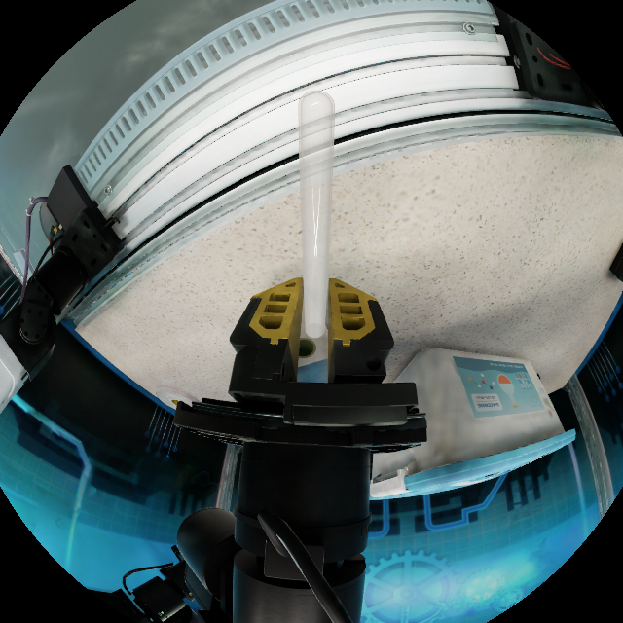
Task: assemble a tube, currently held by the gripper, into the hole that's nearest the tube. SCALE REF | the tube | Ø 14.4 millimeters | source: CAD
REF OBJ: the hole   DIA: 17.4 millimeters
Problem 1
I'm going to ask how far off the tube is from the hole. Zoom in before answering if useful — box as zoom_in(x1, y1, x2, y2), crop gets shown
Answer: zoom_in(280, 270, 380, 370)
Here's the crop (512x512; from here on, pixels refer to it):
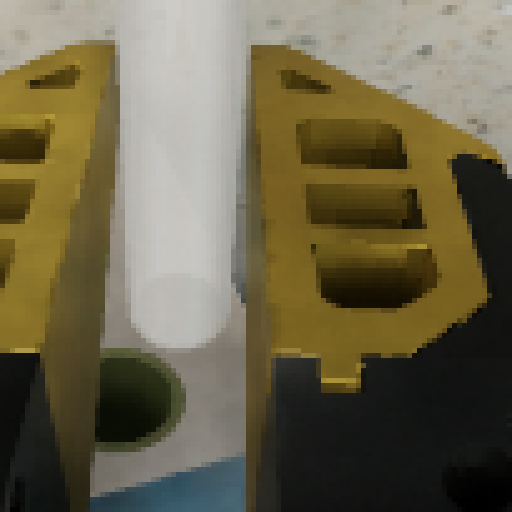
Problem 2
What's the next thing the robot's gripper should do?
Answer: Tilt the tube's rear end 5° further from the camera, pivoting on its leading end. Shift the tube 9.4 mm to the left. Then guide it straight in.
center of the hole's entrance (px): [117, 399]
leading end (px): [178, 309]
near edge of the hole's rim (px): [117, 443]
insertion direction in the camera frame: [0.00, 0.72, 0.70]
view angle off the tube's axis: 36°
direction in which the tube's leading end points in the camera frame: [0.00, 0.65, 0.76]
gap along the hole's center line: 21.6 mm
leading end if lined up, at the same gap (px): [113, 309]
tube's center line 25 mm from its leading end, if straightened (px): [180, 184]
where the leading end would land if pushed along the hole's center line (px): [177, 399]
